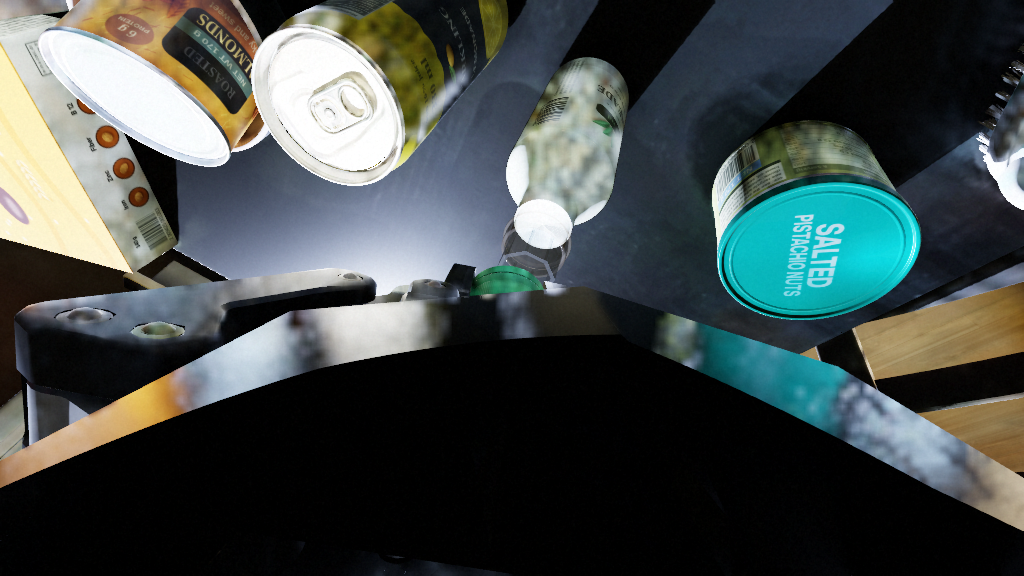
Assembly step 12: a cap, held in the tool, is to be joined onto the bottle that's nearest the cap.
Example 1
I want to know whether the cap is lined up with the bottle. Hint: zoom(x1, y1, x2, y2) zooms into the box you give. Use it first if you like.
zoom(430, 210, 590, 370)
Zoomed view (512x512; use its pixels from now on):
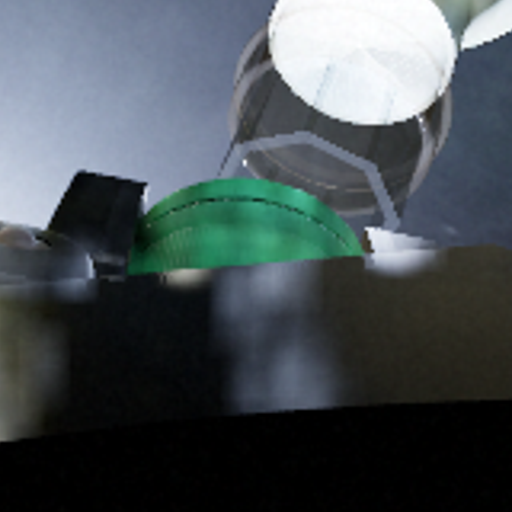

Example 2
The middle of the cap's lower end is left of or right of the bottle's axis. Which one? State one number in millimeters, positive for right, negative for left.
-3.2

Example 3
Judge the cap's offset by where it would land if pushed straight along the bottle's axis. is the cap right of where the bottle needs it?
no

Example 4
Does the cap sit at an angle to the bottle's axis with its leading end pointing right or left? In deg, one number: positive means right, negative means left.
-8.5

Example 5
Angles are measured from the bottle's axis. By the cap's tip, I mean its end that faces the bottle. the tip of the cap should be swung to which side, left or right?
right

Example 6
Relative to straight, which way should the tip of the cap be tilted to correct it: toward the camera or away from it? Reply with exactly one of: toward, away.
toward

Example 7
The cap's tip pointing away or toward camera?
away

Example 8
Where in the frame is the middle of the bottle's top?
(302, 207)

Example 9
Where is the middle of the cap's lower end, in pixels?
(245, 275)

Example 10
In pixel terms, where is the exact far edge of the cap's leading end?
(217, 360)

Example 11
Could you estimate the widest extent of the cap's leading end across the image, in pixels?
246 px

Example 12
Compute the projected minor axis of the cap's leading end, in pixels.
186 px

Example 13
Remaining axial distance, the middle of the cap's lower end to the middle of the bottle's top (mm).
12.3 mm

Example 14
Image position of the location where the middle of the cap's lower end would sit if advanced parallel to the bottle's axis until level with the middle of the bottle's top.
(274, 198)

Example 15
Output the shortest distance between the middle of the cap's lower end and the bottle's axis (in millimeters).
3.2 mm
